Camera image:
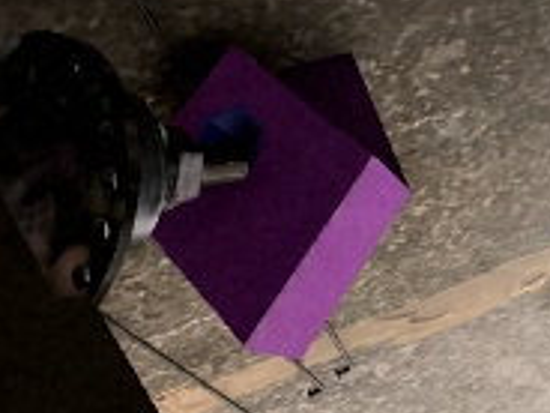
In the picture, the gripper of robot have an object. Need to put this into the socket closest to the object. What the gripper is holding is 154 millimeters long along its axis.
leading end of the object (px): (236, 162)
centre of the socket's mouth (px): (229, 142)
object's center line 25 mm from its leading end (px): (156, 169)
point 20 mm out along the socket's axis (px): (187, 113)
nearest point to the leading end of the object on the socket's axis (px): (216, 133)
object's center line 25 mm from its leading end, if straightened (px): (179, 125)
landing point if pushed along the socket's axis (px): (249, 170)
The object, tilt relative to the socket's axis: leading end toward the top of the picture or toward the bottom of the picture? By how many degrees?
15° up
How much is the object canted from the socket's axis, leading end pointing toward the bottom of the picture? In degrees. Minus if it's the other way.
-15
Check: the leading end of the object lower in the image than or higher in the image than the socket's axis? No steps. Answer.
lower
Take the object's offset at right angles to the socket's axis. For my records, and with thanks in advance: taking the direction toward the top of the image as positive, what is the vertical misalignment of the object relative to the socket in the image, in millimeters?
-6 mm
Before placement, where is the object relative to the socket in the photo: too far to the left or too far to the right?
It's too far to the right.
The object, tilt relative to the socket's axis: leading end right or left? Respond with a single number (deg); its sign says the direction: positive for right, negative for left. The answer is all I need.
11
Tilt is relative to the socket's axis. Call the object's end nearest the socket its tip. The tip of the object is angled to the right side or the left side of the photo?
It is angled to the right side.
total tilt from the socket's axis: 19°
